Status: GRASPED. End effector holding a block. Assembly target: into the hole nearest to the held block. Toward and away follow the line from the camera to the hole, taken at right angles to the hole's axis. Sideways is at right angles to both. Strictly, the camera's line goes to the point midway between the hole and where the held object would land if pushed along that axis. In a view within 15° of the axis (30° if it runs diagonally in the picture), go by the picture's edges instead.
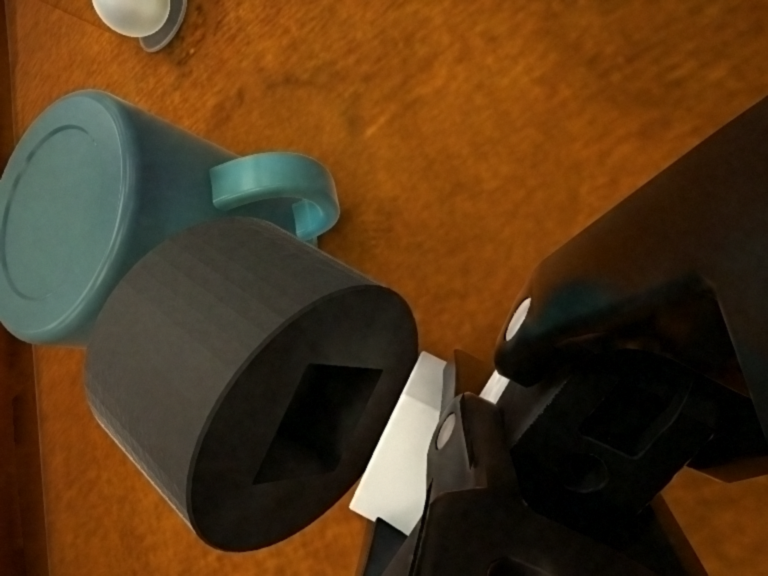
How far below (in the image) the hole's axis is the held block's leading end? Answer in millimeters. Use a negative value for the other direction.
-7.3
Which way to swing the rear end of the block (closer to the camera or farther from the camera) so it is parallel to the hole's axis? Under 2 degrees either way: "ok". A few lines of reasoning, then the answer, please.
If it were straight, the block would be seen about 64° from end-on
It's seen about 90° from end-on
Its rear end leans 90 - 64 = 26° farther from the camera, so its leading end points closer to the camera
=> Closer
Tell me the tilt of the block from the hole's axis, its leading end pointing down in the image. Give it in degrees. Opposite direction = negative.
10
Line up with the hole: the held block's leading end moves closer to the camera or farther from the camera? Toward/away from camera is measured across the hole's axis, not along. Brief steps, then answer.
Leading end at (387, 423), hole at (322, 422)
Gap along the axis ≈ 11.0 mm
Pushed straight in, it lands at (347, 394)
Its miss has a component of 2.7 px farther from the camera
Scale that way ≈ 2.6 px/mm
Offset = 2.7 / 2.6 = 1.0 mm
=> Closer
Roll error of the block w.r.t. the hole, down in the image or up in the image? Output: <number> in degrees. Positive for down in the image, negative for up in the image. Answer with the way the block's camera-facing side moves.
10
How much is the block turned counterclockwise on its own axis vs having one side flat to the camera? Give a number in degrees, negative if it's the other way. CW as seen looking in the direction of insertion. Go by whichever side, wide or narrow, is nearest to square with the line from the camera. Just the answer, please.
27
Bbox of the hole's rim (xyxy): [251, 363, 383, 485]
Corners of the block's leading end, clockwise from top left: (422, 349), (402, 393), (347, 509), (376, 446)
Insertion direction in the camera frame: [-0.73, -0.41, 0.55]
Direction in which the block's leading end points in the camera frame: [-0.90, -0.43, 0.10]
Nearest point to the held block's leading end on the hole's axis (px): (362, 454)
